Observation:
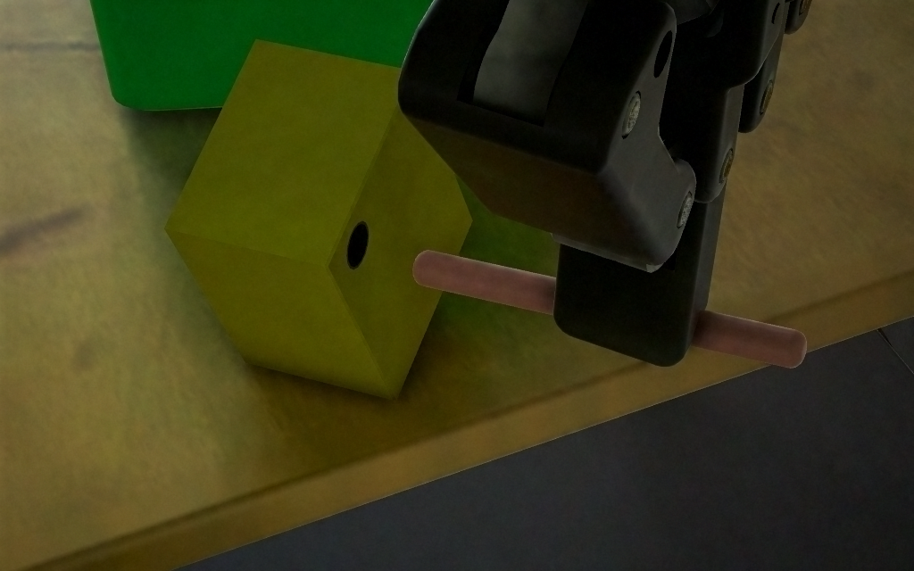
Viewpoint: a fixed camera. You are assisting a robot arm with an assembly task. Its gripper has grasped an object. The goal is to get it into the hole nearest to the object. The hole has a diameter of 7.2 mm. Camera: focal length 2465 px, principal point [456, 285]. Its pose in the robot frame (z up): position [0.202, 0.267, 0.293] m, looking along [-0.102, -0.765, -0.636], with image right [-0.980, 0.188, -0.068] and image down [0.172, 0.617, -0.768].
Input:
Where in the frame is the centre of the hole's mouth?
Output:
[357, 245]
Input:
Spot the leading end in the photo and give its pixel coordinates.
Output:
[416, 265]
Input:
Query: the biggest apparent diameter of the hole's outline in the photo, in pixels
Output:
44 px
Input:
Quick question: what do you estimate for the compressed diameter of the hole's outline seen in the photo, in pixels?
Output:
17 px
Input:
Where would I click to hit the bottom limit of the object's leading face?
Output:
[412, 283]
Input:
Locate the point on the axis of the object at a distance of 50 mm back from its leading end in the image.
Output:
[707, 329]
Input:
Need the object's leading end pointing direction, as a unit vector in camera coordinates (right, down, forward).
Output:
[-0.91, -0.20, 0.37]
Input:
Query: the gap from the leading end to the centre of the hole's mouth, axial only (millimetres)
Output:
12 mm
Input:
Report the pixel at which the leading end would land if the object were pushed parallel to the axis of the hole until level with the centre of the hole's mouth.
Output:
[352, 251]
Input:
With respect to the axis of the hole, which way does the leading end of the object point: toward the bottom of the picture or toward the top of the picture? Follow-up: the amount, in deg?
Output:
down, 1°
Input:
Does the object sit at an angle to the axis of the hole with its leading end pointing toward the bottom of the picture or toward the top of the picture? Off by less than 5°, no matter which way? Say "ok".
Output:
ok
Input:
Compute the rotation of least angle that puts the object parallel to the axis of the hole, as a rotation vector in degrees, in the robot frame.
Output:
[-1, -1, 0]
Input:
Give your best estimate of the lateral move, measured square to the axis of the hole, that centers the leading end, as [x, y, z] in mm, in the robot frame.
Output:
[-1.1, -1.6, -0.3]
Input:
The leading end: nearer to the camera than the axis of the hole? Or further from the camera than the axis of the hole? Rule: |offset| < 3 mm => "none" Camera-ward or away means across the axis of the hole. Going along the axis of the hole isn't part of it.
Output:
none
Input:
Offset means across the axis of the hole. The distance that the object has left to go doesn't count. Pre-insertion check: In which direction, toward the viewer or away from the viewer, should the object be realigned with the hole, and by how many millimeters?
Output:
Away from the viewer, 2 mm
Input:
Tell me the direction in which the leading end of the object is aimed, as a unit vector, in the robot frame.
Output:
[0.82, -0.58, -0.02]
